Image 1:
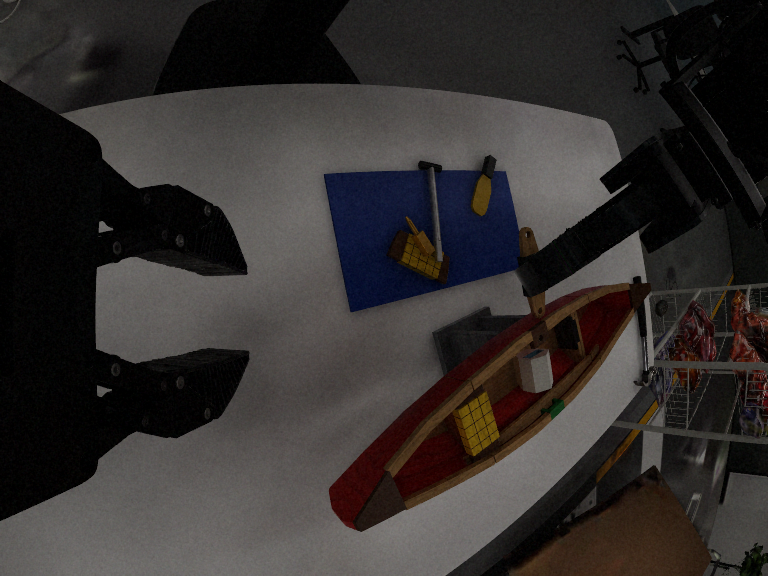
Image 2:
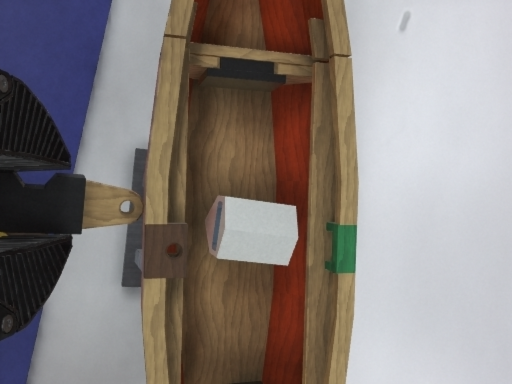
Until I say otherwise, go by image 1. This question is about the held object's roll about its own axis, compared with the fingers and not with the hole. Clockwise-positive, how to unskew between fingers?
-12°
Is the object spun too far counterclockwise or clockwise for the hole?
Clockwise
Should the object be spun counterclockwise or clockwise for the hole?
Counterclockwise
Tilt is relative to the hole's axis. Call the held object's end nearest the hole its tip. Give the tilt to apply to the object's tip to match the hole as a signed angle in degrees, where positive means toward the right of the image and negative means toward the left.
+3°
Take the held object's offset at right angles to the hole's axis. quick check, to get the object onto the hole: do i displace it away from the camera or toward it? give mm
away from the camera, 4.1 mm
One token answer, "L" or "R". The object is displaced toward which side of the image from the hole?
R
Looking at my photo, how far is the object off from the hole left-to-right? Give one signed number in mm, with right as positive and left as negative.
+11.3 mm
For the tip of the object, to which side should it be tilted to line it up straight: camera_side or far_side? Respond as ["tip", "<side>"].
["tip", "camera_side"]
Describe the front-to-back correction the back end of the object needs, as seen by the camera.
Leaning away from the camera
